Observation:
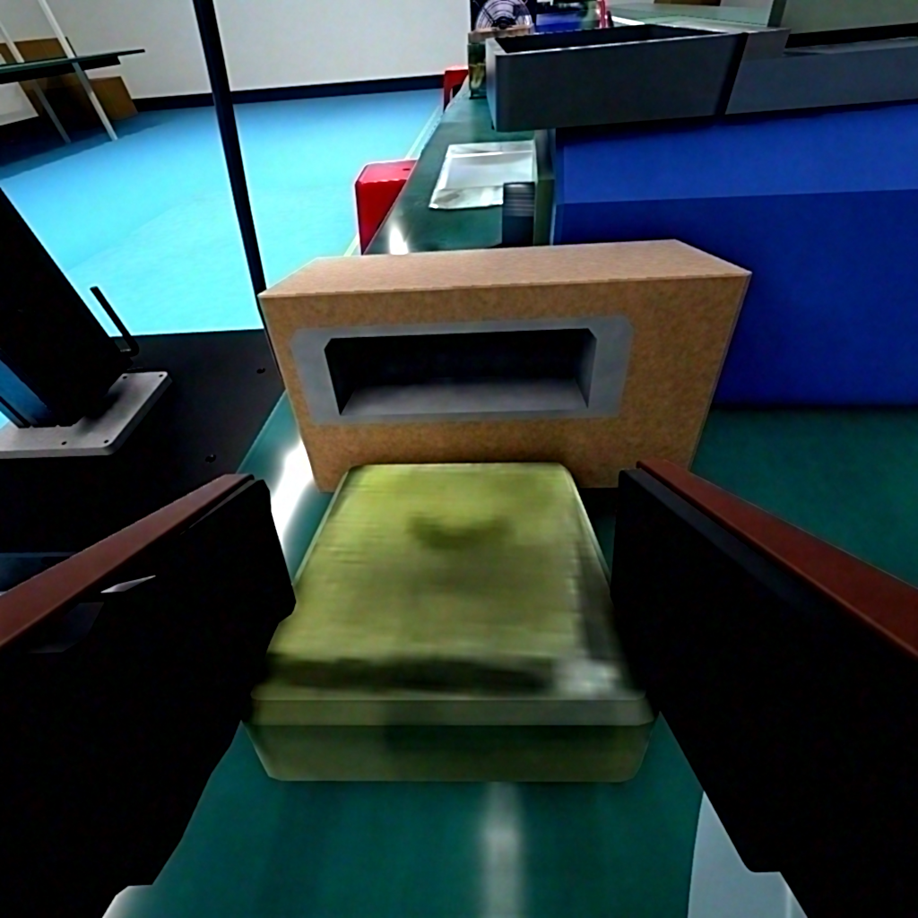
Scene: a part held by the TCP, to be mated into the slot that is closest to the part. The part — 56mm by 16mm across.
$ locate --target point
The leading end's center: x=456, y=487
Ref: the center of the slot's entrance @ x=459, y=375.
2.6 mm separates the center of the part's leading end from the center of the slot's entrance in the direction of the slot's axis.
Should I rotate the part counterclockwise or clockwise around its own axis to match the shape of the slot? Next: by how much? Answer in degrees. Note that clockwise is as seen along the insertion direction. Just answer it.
counterclockwise, 1 degree

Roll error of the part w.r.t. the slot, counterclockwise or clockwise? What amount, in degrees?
clockwise, 1 degree

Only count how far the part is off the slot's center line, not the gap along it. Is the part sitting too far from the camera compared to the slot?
Yes

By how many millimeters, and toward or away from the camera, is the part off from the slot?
30.3 mm away from the camera.

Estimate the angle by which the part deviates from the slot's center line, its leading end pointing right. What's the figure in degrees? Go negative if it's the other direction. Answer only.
-1

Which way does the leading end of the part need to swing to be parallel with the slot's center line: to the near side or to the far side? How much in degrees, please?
near side, 6 degrees

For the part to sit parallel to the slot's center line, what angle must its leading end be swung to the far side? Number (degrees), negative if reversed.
-6
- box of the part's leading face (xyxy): [349, 459, 563, 512]
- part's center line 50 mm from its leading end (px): x=450, y=658
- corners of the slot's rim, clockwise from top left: x=321, y=338, x=598, y=327, x=587, y=408, x=339, y=415
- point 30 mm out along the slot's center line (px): x=452, y=449
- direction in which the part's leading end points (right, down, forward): [0.02, -0.49, 0.87]
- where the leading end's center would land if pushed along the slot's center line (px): x=457, y=481
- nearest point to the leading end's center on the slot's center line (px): x=459, y=380
